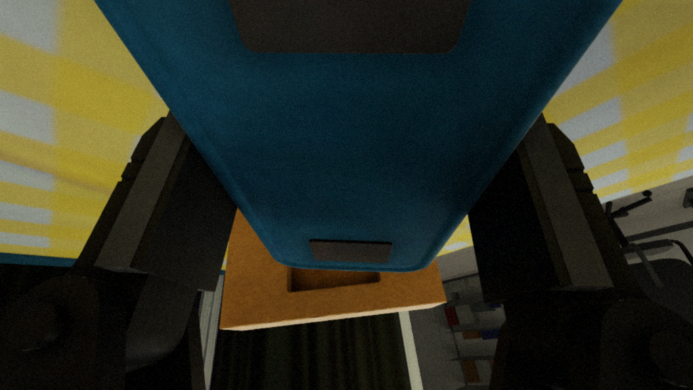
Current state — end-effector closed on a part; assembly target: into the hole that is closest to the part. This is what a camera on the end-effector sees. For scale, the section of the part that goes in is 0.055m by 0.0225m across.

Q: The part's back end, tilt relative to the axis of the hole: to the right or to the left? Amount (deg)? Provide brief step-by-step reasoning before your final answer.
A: Leading end at (351, 244)
50 mm back along its center line: (351, 160)
If it were straight, that would be at (353, 176)
The difference has a component of 1.0 px to the left
At about 4.24 px/mm, that's 1.0 / 4.24 = 0.2 mm
Its back end leans asin(0.2 / 50) = 0° that way
=> 0°

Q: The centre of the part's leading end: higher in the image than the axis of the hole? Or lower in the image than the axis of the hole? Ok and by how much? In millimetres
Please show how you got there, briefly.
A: Leading end at (351, 244), hole at (332, 267)
Gap along the axis ≈ 63.7 mm
Pushed straight in, it lands at (351, 276)
Its miss has a component of 9.8 px toward the bottom of the picture
Scale that way ≈ 1.66 px/mm
Offset = 9.8 / 1.66 = 5.9 mm
=> 5.9 mm lower

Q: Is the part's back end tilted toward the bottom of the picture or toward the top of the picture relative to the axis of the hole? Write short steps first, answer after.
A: Leading end at (351, 244)
50 mm back along its center line: (351, 160)
If it were straight, that would be at (353, 176)
The difference has a component of 16.4 px toward the top of the picture
At about 3.53 px/mm, that's 16.4 / 3.53 = 4.6 mm
Its back end leans asin(4.6 / 50) = 5° that way, so its leading end points toward the bottom of the picture
=> Up

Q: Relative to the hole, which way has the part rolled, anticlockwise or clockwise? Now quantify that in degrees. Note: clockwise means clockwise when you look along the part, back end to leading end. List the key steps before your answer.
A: Across its leading end, its midline runs from (297, 242) to (406, 246)
Matched to the hole, that would run from (297, 249) to (405, 238)
So it's rolled about 9° clockwise
=> 9° clockwise

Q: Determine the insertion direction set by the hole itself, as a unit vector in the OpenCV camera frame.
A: [0.01, 0.48, 0.88]

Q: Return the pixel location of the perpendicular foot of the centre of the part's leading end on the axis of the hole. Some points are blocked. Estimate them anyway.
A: (323, 230)
